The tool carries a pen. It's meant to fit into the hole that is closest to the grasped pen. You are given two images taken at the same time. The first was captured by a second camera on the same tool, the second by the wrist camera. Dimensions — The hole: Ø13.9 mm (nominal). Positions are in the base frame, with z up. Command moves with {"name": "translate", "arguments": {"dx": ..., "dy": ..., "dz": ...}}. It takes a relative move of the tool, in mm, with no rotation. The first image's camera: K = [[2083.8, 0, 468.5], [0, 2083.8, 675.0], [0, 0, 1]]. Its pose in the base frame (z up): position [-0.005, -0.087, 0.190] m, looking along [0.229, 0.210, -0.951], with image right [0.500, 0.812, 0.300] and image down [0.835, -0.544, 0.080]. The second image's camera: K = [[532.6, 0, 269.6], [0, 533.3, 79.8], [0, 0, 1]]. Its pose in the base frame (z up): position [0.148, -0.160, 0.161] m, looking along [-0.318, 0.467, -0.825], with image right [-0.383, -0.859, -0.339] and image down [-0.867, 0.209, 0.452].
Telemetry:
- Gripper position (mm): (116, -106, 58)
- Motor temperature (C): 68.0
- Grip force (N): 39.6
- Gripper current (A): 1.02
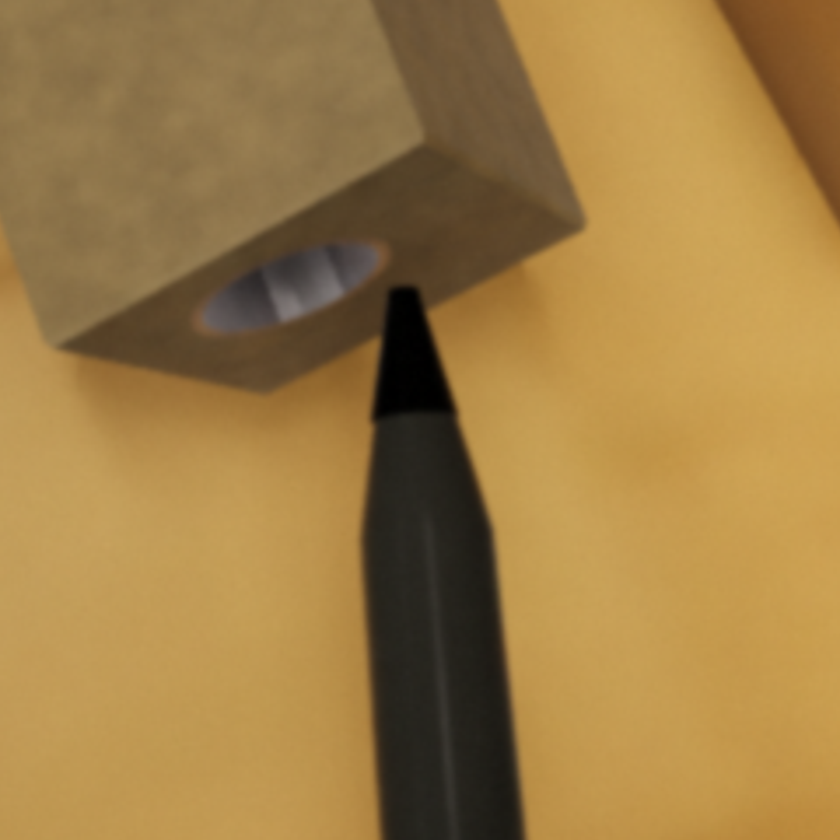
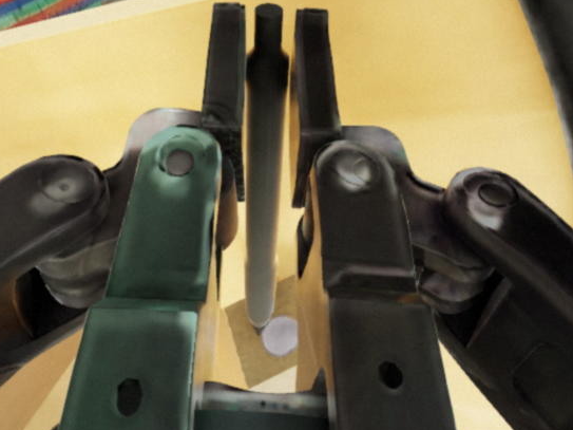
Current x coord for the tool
116 mm
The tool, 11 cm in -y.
{"name": "translate", "arguments": {"dx": 0, "dy": -110, "dz": 0}}
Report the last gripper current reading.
1.02 A
